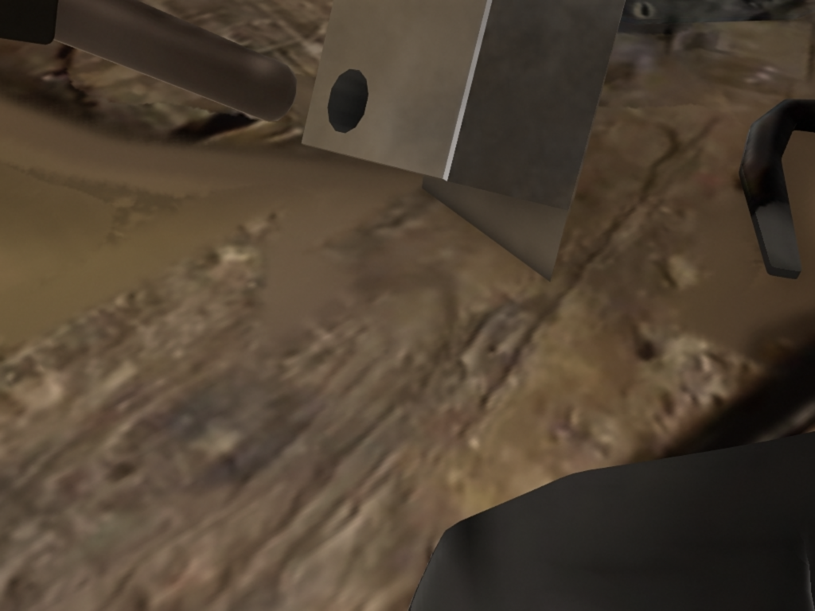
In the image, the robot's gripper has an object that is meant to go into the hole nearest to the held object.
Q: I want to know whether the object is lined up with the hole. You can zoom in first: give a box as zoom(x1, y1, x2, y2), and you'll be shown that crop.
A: zoom(140, 0, 480, 340)
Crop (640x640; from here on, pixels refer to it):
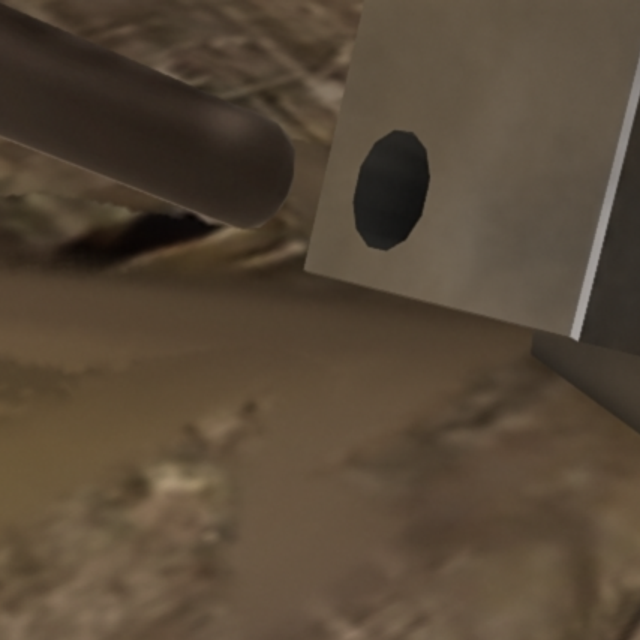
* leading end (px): (283, 185)
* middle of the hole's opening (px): (390, 190)
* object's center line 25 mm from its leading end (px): (71, 104)
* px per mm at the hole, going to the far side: 5.4
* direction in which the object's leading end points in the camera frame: [0.78, 0.20, 0.59]
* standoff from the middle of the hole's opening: 15.7 mm
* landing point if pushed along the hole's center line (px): (392, 216)
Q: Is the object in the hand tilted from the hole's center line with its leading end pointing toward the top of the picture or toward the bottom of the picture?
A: down
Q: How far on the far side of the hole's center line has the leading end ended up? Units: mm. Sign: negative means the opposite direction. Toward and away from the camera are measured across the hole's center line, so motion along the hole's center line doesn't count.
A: -1.6
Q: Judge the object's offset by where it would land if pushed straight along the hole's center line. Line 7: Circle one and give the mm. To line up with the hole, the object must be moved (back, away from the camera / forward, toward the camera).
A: Back, away from the camera, 1.6 mm
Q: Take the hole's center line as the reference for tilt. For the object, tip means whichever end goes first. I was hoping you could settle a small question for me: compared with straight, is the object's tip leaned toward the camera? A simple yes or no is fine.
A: Yes
